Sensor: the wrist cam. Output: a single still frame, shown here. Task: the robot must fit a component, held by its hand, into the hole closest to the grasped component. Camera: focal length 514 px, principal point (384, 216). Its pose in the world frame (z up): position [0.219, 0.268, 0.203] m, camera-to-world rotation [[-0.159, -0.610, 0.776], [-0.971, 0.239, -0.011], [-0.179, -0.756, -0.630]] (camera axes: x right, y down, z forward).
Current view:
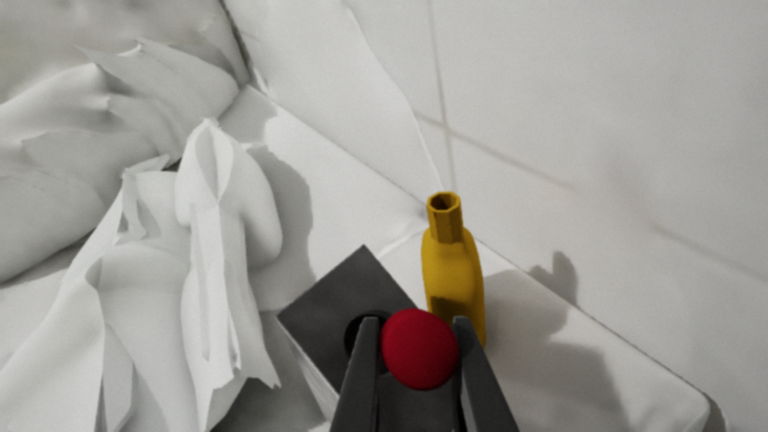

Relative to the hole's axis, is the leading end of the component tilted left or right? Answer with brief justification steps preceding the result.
Leading end at (414, 345)
20 mm back along its center line: (427, 351)
If it were straight, that would be at (435, 341)
The difference has a component of 7.9 px left
At about 4.77 px/mm, that's 7.9 / 4.77 = 1.7 mm
Its tail end leans asin(1.7 / 20) = 5° that way, so its leading end points right
Answer: right
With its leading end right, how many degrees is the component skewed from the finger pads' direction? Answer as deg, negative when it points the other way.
-5
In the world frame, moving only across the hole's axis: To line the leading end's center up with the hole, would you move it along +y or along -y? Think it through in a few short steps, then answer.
Move right ≈ -5.3 mm, along [-0.07, -0.95, -0.30]
Move toward the bottom of the picture ≈ -1.7 mm, along [-0.80, 0.23, -0.55]
y: -5.3 × -0.95 + -1.7 × 0.23 = 4.6 mm
Answer: +y
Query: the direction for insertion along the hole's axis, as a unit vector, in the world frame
[0.59, 0.21, -0.78]
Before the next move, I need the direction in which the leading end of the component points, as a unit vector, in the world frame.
[0.66, 0.10, -0.75]
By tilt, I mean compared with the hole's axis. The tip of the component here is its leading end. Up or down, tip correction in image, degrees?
Down 5°
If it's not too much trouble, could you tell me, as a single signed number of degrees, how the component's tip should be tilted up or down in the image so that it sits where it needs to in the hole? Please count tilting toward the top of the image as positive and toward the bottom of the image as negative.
-5°
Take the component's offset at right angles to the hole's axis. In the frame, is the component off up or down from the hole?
down
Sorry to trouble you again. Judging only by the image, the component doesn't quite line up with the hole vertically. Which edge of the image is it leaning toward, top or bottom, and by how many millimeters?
Bottom, 1.7 mm
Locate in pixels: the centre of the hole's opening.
(376, 343)
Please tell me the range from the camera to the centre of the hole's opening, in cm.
15.5 cm
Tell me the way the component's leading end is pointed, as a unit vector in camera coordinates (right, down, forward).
[-0.07, 0.19, 0.98]
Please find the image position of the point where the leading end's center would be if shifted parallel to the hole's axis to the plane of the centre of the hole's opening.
(394, 349)
